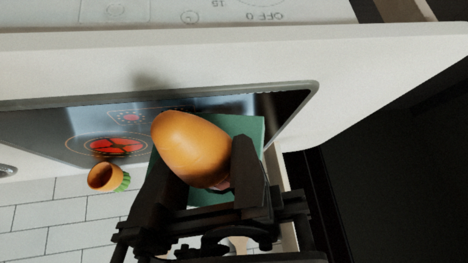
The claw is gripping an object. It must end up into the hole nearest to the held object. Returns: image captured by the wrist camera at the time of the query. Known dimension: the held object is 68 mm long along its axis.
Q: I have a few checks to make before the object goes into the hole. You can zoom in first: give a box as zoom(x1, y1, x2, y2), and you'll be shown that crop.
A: zoom(130, 93, 300, 263)
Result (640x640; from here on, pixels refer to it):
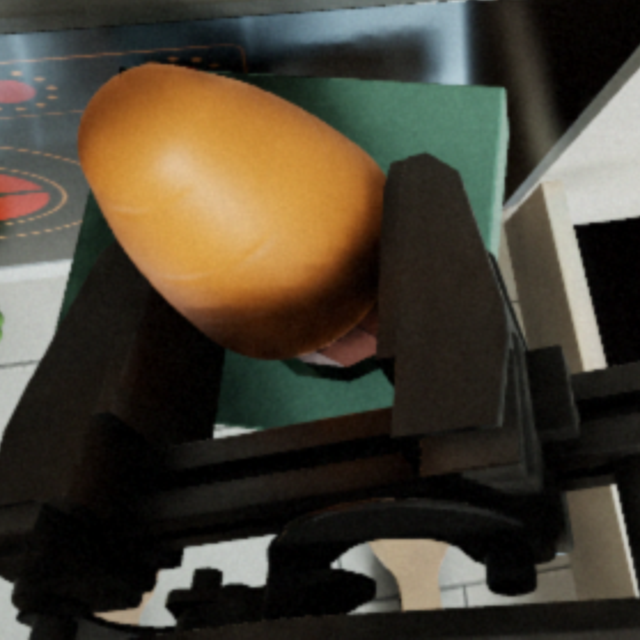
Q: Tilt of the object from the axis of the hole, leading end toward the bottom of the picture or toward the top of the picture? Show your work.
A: Leading end at [341, 277]
50 mm back along its center line: [200, 165]
If it were straight, that would be at [250, 215]
The difference has a component of 55.1 px toward the top of the picture
At about 7.67 px/mm, that's 55.1 / 7.67 = 7.2 mm
Its tail end leans asin(7.2 / 50) = 8° that way, so its leading end points toward the bottom of the picture
Answer: down
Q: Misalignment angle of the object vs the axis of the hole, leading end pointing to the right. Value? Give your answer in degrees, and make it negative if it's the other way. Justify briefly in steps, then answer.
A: Leading end at [341, 277]
50 mm back along its center line: [200, 165]
If it were straight, that would be at [250, 215]
The difference has a component of 57.8 px to the left
At about 7.55 px/mm, that's 57.8 / 7.55 = 7.7 mm
Its tail end leans asin(7.7 / 50) = 9° that way, so its leading end points to the right
Answer: 9
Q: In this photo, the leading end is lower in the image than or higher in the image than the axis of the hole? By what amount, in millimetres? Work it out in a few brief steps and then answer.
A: Leading end at [341, 277], hole at [338, 275]
Gap along the axis ≈ 3.1 mm
Pushed straight in, it lands at [345, 280]
Its miss has a component of 4.9 px toward the bottom of the picture
Scale that way ≈ 5.36 px/mm
Offset = 4.9 / 5.36 = 0.9 mm
Answer: 0.9 mm lower
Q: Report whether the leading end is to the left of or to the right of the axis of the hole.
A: right
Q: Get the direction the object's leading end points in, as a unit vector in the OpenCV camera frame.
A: [0.31, 0.43, 0.85]
